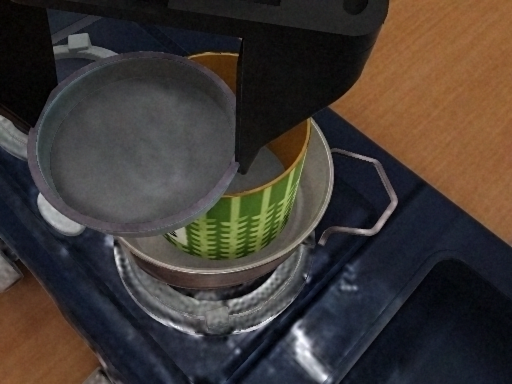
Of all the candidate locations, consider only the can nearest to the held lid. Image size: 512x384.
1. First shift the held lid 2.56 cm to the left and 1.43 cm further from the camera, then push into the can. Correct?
No. That move goes the wrong way. Tilt the held lid's upper end 3° to the right and 2° further from the camera, pivoting on its bottom. Shift the held lid 2.56 cm to the right and 1.43 cm further from the camera. Then slide it straight in.
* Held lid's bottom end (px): [144, 151]
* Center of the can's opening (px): [220, 118]
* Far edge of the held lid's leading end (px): [140, 79]
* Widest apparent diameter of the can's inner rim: 177 px
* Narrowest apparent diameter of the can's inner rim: 138 px
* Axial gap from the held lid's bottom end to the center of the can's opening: 0.41 cm
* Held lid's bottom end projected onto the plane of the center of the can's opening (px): [146, 159]
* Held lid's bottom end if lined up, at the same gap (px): [220, 110]
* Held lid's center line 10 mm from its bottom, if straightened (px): [140, 132]
